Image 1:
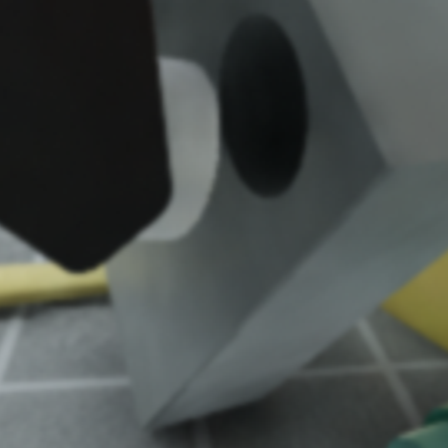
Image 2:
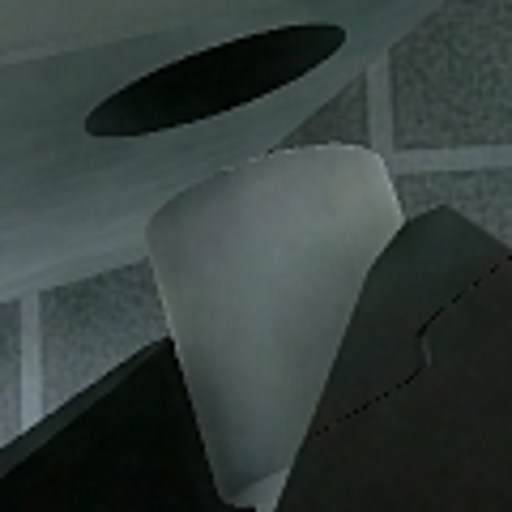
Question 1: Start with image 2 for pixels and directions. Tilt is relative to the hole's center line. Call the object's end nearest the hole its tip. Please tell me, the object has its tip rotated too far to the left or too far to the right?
Too far to the right.
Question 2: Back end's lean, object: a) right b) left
b
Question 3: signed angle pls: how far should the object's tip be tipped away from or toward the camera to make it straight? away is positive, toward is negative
-10°
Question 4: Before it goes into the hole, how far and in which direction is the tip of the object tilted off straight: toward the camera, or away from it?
10° away from the camera
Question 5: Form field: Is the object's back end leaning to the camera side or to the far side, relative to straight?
The back end leans 10° to the camera side.
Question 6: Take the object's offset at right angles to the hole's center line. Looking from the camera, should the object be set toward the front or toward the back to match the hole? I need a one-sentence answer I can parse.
It should be set toward the front.
